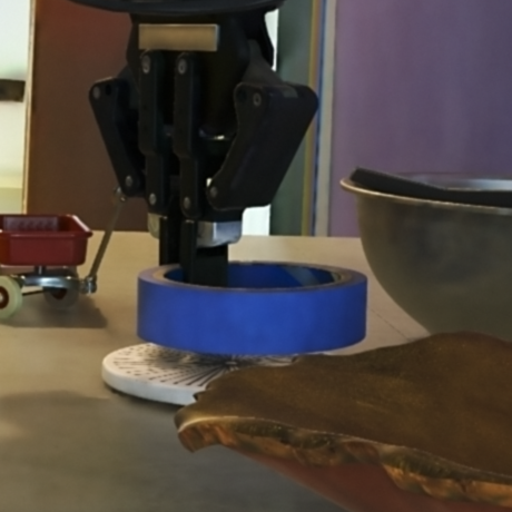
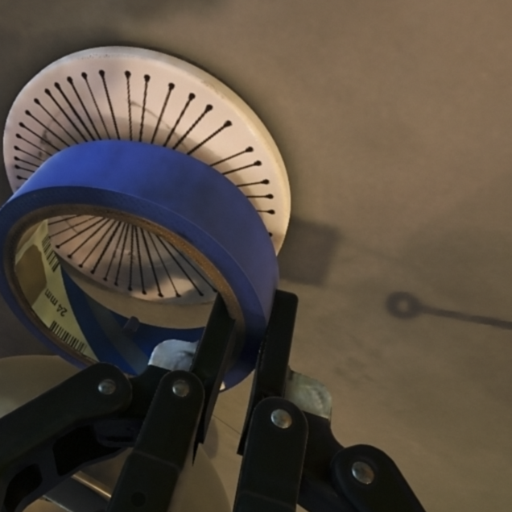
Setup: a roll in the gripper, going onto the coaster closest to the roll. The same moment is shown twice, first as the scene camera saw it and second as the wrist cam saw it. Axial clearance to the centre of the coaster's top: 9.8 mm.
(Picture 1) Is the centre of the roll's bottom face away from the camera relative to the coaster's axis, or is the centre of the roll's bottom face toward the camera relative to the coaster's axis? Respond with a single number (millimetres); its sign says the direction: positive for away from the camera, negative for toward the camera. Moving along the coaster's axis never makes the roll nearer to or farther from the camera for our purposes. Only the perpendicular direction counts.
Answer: 15.5
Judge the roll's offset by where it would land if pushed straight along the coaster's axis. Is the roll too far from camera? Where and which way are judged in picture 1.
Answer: Yes
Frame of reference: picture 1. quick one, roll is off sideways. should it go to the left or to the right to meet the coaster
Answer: to the left
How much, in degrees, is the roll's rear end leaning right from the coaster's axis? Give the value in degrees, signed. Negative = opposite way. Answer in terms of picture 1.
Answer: -2
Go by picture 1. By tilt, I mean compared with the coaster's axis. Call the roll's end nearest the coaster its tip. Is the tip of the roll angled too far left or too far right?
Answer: Too far right
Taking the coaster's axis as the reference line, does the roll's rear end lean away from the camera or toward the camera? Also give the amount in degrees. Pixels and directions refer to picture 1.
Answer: 0 deg
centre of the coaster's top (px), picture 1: (231, 363)
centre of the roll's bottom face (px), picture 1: (251, 333)
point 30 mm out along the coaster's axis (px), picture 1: (235, 289)
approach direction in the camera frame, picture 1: [-0.04, 1.00, 0.08]
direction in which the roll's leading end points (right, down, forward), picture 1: [-0.01, 1.00, 0.08]
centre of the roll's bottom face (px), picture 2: (141, 257)
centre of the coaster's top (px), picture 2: (131, 201)
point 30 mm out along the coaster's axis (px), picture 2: (95, 259)
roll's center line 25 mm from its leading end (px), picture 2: (114, 308)
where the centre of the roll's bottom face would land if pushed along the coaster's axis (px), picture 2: (151, 239)
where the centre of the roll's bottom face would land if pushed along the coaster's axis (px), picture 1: (250, 356)
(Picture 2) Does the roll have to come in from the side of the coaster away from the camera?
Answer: Yes
